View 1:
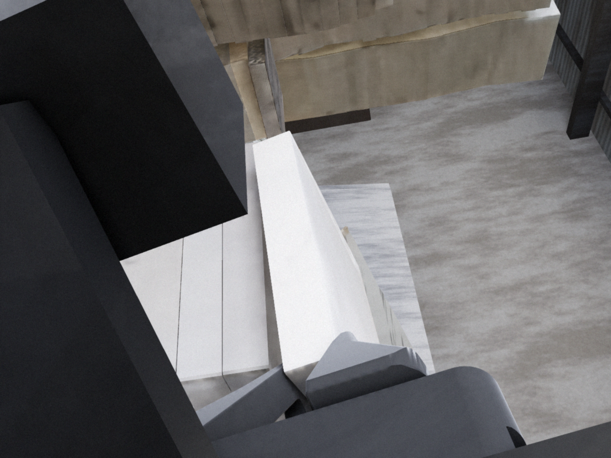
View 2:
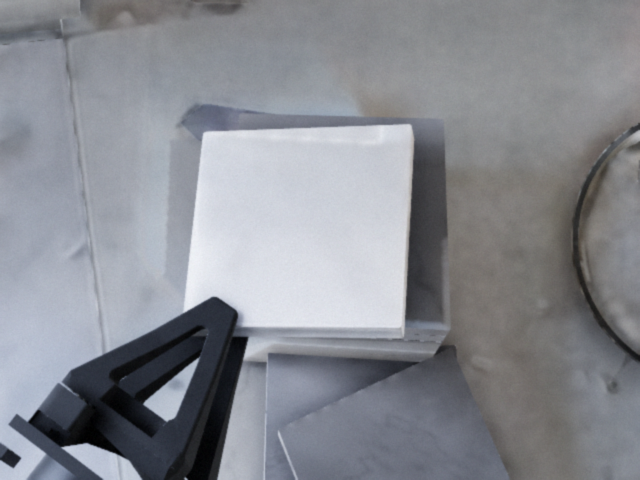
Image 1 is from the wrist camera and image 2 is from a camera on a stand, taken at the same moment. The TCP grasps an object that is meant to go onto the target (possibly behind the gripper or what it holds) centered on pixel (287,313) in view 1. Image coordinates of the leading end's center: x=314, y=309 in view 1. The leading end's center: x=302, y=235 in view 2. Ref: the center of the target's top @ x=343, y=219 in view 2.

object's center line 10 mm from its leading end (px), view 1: x=339, y=300
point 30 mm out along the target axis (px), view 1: x=358, y=301
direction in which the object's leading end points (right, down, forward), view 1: [-0.93, 0.33, 0.16]
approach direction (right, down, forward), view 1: [-0.98, 0.16, 0.06]
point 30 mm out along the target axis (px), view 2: x=347, y=202
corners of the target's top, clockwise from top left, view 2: x=238, y=111, x=450, y=118, x=450, y=330, x=231, y=324
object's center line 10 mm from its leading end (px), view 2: x=299, y=228
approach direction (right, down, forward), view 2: [-0.05, 0.25, 0.97]
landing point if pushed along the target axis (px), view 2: x=301, y=242
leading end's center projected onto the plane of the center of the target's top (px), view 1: x=281, y=314
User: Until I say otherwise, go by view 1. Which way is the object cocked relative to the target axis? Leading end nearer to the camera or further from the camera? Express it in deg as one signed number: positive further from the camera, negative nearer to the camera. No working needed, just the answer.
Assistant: 7
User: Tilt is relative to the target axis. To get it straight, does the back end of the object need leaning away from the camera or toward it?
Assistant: Away from the camera
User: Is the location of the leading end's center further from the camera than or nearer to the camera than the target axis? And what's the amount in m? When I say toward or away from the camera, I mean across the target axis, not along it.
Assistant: 0.0229 m nearer
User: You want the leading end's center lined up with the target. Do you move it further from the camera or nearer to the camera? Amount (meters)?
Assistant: 0.0229 m further
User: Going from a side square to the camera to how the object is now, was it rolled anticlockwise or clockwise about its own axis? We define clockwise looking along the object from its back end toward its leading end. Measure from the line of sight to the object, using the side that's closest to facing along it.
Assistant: clockwise
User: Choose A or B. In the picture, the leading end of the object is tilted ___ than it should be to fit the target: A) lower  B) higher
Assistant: A
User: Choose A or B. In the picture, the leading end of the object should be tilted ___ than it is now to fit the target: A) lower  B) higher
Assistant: B
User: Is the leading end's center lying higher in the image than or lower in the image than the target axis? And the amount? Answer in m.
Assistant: 0.0001 m lower
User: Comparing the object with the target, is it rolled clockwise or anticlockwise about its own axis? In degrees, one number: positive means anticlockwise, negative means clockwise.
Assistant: -1
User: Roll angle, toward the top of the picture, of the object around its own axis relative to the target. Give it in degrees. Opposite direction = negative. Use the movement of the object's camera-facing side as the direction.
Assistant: 1
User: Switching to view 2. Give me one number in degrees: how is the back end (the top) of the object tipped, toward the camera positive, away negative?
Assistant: -3°
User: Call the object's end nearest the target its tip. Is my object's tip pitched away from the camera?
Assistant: No.
